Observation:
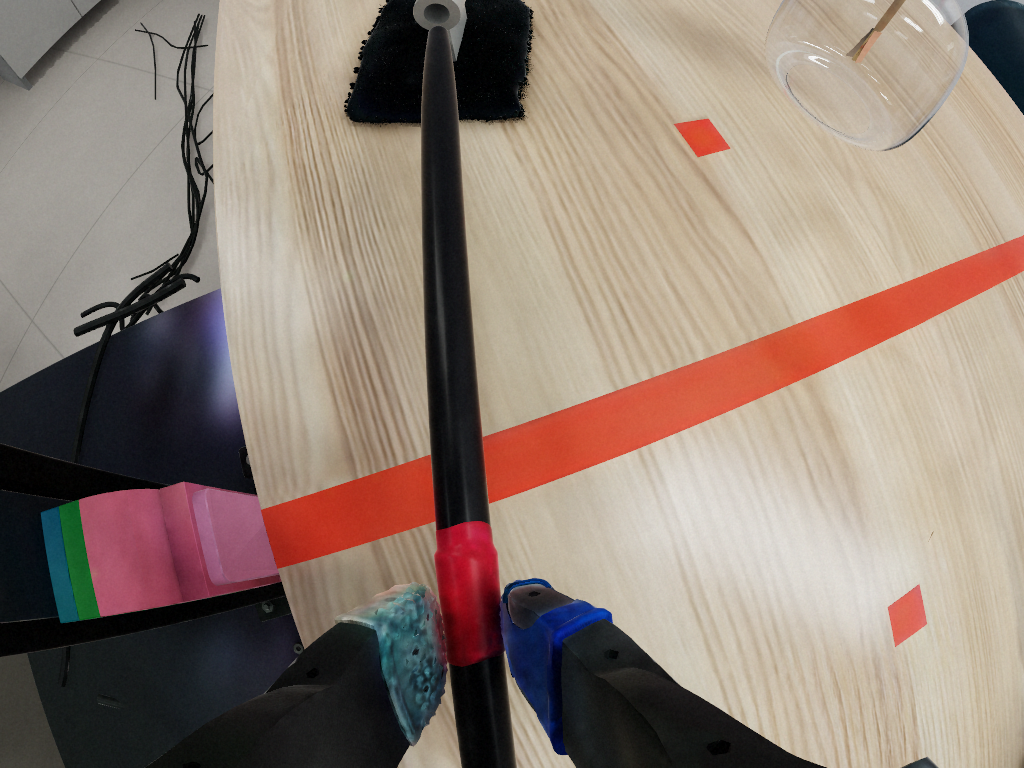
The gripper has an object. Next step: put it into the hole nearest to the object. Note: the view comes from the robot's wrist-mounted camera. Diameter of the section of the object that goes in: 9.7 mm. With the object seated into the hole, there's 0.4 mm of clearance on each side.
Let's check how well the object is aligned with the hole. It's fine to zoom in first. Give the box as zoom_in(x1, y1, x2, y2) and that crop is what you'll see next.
zoom_in(380, 0, 480, 100)
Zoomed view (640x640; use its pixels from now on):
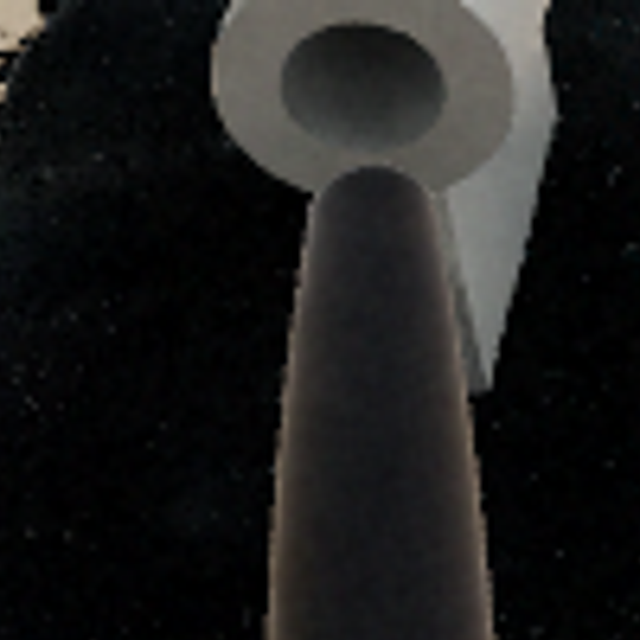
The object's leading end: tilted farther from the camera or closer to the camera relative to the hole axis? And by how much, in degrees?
Farther, 6.3°
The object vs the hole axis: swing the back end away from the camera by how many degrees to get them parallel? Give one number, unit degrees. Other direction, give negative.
6.3
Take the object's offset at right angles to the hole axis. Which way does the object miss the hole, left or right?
right
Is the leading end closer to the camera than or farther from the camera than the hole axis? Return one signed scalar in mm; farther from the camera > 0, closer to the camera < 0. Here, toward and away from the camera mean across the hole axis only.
-3.2
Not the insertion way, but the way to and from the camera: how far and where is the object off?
3.2 mm too close to the camera
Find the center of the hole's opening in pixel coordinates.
(362, 88)
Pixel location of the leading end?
(371, 197)
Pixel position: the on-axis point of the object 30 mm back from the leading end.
(374, 479)
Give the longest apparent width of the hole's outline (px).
167 px
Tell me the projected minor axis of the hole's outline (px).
128 px
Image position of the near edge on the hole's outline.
(383, 25)
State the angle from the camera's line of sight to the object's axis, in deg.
31.8°
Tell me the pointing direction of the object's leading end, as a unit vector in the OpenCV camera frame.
[-0.10, -0.94, 0.31]
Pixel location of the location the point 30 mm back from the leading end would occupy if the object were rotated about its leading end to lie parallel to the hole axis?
(276, 506)
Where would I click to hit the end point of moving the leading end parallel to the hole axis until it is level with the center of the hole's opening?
(415, 61)
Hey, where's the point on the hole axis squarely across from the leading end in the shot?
(316, 224)
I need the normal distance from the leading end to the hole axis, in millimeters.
4.1 mm
